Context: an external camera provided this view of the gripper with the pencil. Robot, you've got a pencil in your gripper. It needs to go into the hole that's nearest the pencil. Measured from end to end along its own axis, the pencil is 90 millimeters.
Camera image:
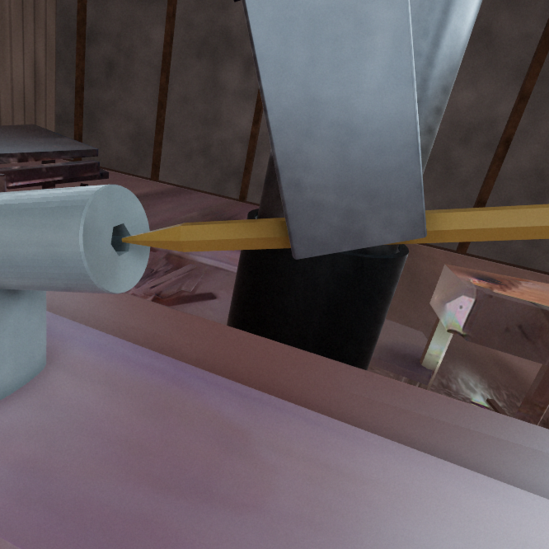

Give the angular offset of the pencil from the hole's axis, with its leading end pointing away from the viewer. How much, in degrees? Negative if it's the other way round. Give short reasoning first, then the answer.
If it were straight, the pencil would be seen about 54° from end-on
It's seen about 63° from end-on
Its tail end leans 63 - 54 = 9° away from the viewer, so its leading end points toward the viewer
Answer: -9
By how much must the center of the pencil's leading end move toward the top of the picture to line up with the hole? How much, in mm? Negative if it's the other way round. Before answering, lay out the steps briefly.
Leading end at (122, 239), hole at (121, 239)
Gap along the axis ≈ 0.4 mm
Pushed straight in, it lands at (121, 239)
Its miss has a component of 0.4 px toward the bottom of the picture
Scale that way ≈ 4.61 px/mm
Offset = 0.4 / 4.61 = 0.1 mm
Answer: +0.1
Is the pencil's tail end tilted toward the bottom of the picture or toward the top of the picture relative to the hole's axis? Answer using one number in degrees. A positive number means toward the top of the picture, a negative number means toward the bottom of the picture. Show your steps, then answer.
Leading end at (122, 239)
50 mm back along its center line: (364, 229)
If it were straight, that would be at (368, 236)
The difference has a component of 7.8 px toward the top of the picture
At about 5.51 px/mm, that's 7.8 / 5.51 = 1.4 mm
Its tail end leans asin(1.4 / 50) = 2° that way, so its leading end points toward the bottom of the picture
Answer: +2
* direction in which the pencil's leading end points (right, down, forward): [-0.98, 0.03, 0.18]
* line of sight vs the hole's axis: 54°
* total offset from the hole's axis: 0.1 mm
